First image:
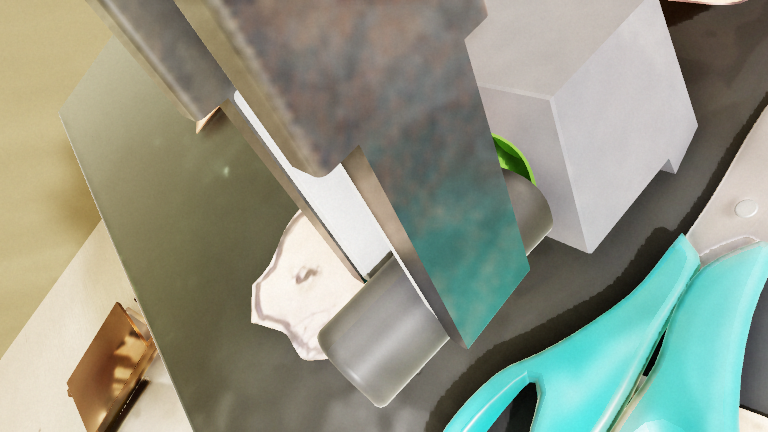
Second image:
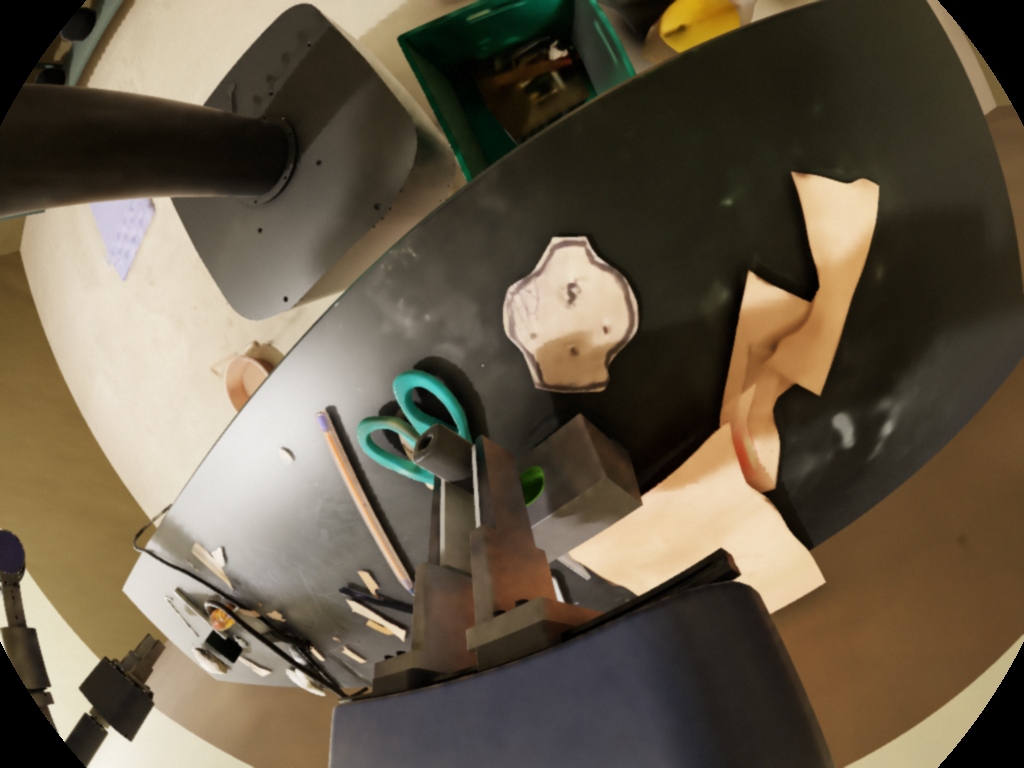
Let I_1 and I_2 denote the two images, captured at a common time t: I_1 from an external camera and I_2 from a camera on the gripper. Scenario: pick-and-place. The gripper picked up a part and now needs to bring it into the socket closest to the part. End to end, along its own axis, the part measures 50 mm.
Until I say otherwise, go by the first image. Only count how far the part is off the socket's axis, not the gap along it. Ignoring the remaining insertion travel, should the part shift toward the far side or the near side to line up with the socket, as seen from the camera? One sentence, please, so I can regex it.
It should shift toward the far side.
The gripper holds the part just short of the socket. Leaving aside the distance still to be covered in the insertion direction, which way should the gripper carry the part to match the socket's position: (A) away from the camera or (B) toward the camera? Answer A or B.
A
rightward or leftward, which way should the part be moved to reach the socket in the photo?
leftward
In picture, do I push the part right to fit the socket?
No
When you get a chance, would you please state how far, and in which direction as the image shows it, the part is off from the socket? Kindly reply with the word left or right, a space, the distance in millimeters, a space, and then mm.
right 8 mm
